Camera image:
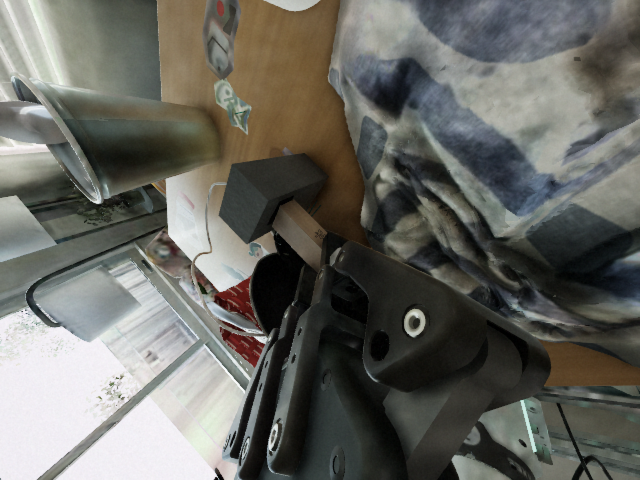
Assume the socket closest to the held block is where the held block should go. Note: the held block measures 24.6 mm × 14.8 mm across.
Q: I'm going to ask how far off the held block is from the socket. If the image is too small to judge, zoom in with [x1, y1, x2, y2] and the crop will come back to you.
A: [240, 170, 340, 270]
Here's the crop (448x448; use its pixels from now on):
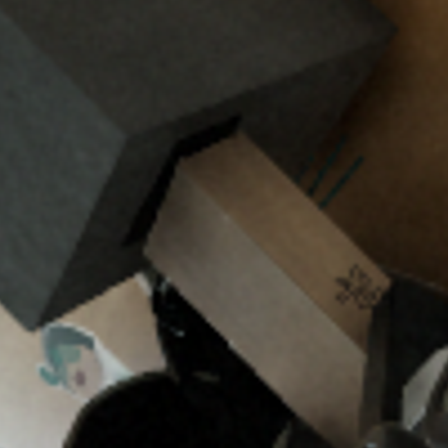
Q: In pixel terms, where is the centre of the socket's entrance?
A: (180, 182)
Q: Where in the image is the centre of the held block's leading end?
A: (189, 192)
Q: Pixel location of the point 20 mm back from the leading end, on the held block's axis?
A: (270, 275)
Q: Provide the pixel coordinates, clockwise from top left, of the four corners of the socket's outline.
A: (176, 140), (245, 112), (183, 216), (117, 251)
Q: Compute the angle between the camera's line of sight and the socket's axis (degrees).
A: 72
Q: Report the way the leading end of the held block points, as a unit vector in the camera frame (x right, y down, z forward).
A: [-0.70, -0.71, 0.11]
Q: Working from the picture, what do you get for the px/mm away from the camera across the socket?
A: 1.8
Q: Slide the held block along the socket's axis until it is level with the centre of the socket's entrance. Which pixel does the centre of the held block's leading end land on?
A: (179, 182)
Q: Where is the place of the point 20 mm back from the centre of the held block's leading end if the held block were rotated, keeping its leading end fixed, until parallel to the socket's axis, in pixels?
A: (272, 275)
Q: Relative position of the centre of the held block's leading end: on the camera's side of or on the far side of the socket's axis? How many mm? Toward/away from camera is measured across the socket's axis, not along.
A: Unclear from this view: probably between 9 mm to the camera's side and 2 mm to the far side. A closer look or another angle would help.
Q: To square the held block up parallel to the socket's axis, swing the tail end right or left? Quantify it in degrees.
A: 0°
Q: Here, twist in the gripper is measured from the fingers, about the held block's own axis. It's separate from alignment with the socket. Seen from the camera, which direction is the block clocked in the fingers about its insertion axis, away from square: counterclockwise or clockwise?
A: counterclockwise
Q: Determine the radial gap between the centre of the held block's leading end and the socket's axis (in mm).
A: 0
